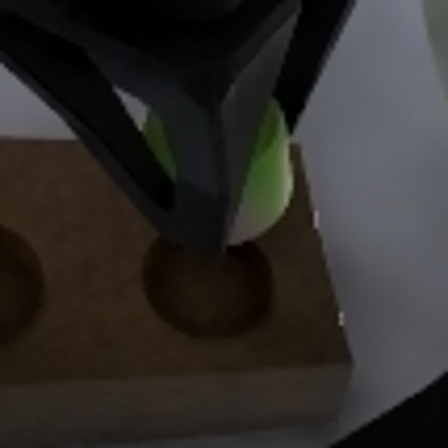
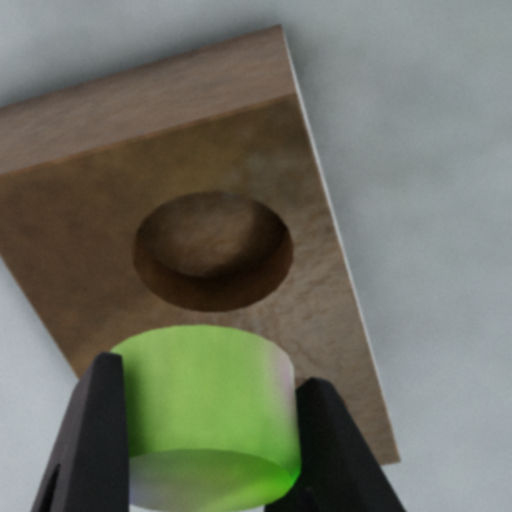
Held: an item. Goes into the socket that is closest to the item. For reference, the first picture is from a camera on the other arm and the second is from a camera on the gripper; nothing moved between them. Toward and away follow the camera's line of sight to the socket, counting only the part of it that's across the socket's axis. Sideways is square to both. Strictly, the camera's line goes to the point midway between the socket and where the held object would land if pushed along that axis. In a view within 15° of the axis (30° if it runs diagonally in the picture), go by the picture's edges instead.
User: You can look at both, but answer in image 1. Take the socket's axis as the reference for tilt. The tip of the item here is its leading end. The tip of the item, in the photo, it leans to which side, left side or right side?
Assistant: right

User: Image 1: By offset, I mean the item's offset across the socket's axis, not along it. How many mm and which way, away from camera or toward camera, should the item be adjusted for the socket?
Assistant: 2.8 mm toward the camera.
